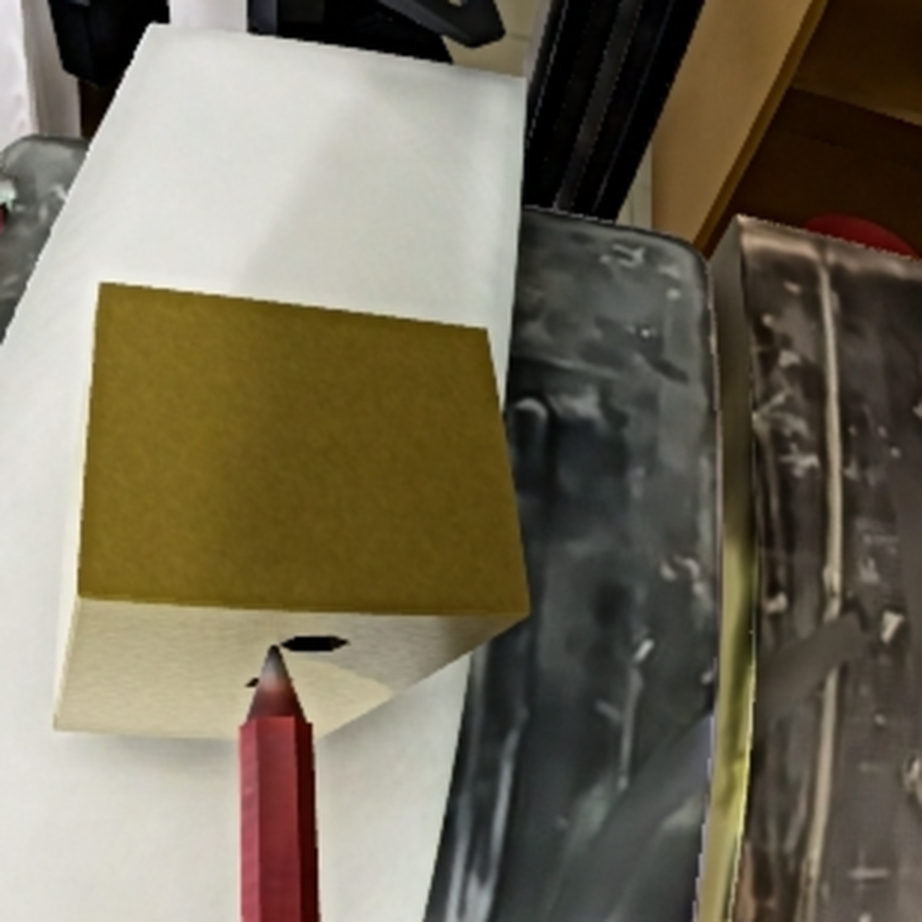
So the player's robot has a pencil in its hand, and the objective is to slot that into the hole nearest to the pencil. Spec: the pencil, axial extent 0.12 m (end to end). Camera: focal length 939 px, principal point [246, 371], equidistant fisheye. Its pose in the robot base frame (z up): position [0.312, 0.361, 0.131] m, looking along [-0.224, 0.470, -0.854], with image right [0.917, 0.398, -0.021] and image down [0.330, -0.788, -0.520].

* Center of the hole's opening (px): [314, 644]
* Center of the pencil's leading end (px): [273, 643]
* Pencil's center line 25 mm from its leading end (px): [279, 853]
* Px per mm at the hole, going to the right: 8.0
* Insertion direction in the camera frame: [-0.01, -0.85, 0.52]
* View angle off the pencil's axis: 70°
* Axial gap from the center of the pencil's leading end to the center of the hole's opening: 1 mm
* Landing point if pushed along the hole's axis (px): [273, 632]

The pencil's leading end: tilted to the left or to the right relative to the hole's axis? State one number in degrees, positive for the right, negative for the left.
0

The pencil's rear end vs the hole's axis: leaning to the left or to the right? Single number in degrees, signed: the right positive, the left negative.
0

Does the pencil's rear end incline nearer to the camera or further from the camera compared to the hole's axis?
Nearer

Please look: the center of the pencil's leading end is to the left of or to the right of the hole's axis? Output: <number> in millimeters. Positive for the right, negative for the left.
-5

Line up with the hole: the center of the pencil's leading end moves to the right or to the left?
Right

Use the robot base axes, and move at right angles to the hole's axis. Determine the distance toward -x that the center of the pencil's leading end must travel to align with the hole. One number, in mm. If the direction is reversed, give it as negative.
-5

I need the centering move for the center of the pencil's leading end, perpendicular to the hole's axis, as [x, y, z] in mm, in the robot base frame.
[4.6, 2.1, -6.2]

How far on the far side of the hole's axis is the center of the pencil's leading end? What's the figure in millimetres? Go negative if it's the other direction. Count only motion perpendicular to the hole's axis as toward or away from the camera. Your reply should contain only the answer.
-6

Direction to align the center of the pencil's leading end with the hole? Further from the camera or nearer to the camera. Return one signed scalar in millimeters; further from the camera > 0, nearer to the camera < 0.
6

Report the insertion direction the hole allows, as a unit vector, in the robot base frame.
[-0.41, 0.91, 0.00]

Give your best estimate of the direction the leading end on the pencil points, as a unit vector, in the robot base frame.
[-0.41, 0.91, -0.09]
